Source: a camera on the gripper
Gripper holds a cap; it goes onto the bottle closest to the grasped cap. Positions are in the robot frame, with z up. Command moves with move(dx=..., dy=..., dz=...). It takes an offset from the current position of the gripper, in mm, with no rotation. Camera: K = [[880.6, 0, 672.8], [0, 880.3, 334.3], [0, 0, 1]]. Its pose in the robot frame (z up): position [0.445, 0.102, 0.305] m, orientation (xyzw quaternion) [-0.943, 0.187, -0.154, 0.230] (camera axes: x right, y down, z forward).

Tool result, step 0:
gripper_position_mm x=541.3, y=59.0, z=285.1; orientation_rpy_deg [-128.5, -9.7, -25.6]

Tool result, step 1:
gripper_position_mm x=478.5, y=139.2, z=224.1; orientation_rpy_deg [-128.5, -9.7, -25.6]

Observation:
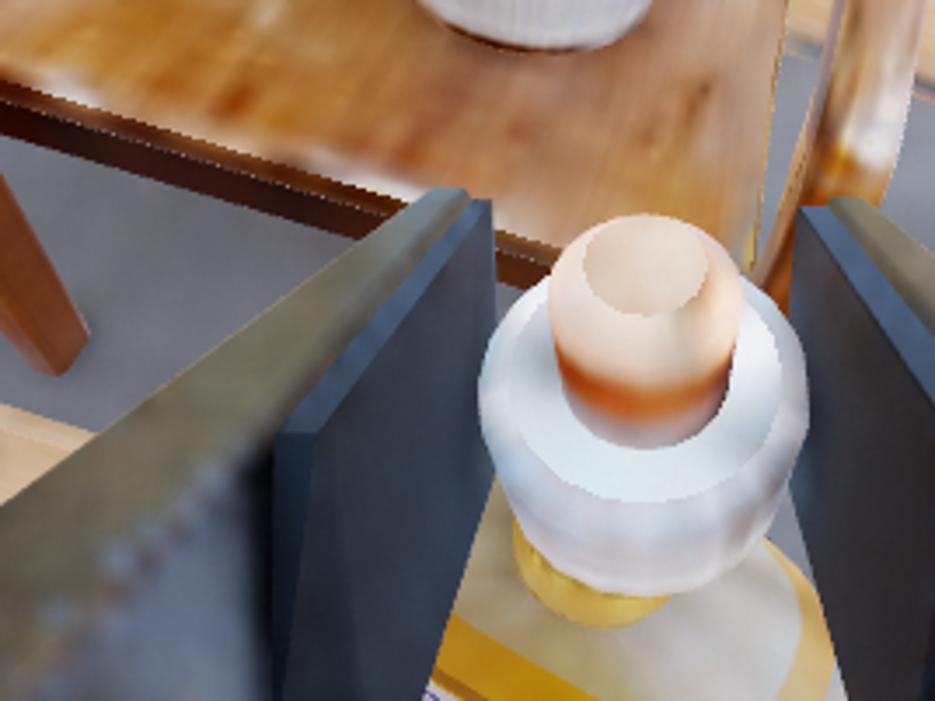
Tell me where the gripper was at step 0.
x=541.3, y=59.0, z=285.1
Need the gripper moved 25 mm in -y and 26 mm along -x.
move(dx=-26.0, dy=-25.0, dz=0.0)
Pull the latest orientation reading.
[-128.5, -9.7, -25.6]
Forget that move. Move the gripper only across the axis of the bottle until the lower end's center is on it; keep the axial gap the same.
move(dx=-0.3, dy=0.5, dz=0.0)
